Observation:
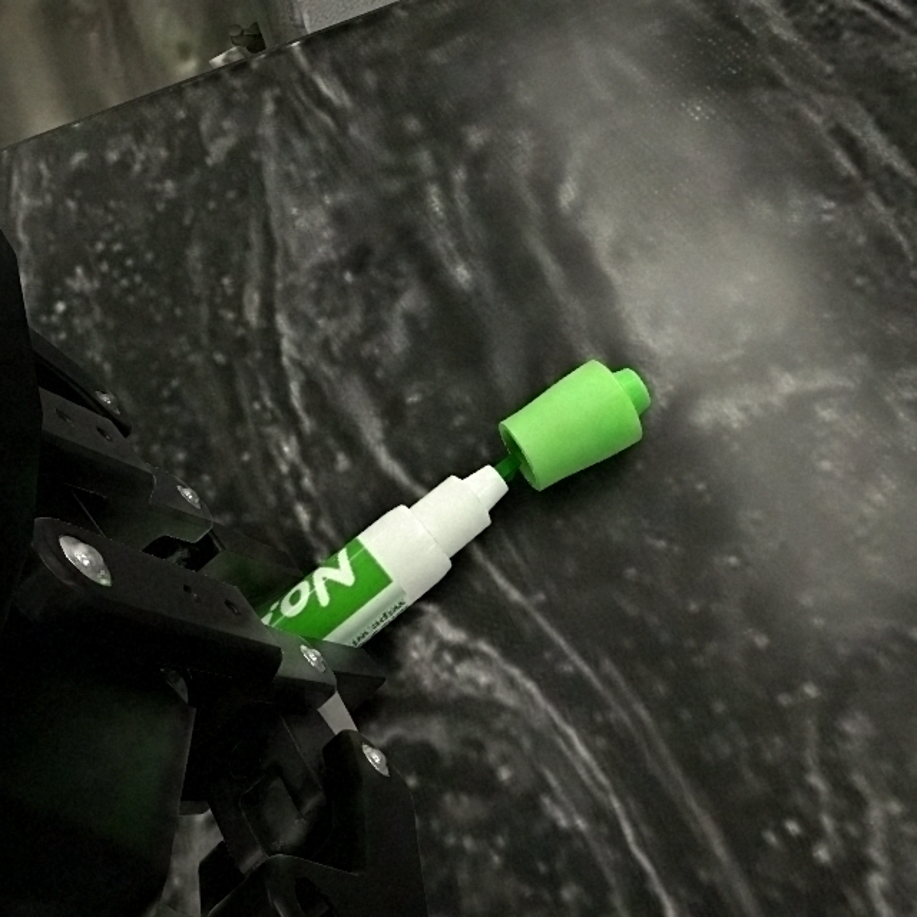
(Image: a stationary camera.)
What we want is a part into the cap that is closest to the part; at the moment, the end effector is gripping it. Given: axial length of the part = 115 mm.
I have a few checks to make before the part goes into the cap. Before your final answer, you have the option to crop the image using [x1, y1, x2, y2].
[340, 350, 560, 570]
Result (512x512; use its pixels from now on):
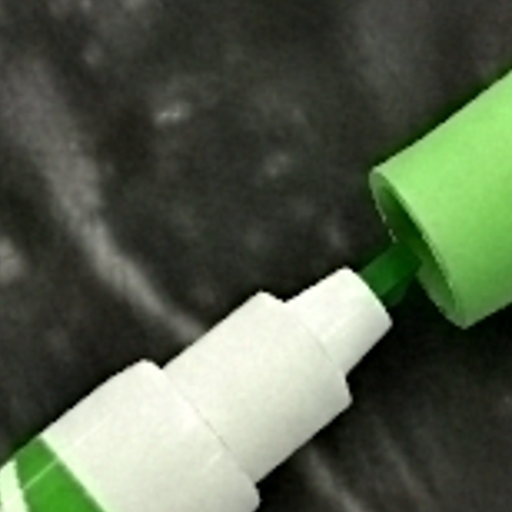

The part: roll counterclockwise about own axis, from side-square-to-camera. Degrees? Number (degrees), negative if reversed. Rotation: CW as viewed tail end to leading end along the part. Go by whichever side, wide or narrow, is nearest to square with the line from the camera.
+16

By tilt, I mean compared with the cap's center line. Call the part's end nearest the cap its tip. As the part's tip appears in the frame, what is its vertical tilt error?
Tip tilted up

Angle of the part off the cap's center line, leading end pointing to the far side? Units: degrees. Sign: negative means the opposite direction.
+3

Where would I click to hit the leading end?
(412, 256)

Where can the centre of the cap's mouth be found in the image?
(416, 250)

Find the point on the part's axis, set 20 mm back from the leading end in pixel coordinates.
(230, 404)

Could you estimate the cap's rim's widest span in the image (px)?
151

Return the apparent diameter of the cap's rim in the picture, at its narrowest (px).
26

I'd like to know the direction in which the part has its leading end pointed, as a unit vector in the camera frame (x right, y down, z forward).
[0.77, -0.62, 0.17]

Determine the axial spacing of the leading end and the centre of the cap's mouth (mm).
0.5

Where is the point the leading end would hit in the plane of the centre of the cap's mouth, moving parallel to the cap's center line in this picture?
(417, 253)
